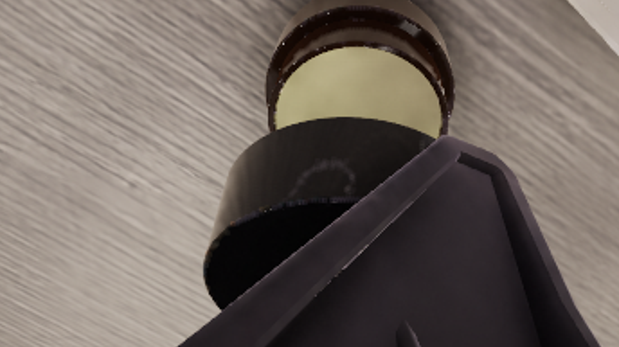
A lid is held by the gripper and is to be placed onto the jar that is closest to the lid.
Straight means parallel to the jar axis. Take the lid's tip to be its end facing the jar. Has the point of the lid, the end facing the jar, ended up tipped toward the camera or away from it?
Toward the camera

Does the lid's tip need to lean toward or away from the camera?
It needs to lean away from the camera.

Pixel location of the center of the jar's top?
(358, 124)

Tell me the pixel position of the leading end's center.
(352, 206)

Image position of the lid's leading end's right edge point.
(480, 215)

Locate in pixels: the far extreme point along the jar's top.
(353, 199)

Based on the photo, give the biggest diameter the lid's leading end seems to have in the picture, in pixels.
257 px

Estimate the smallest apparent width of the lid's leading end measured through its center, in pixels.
159 px

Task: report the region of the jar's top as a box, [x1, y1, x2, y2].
[268, 41, 448, 198]

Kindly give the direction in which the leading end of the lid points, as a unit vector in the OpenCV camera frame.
[0.04, -0.61, 0.79]

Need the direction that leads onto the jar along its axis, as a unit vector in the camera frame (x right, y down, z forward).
[0.03, -0.38, 0.92]

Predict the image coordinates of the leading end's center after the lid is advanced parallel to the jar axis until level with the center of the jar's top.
(358, 124)
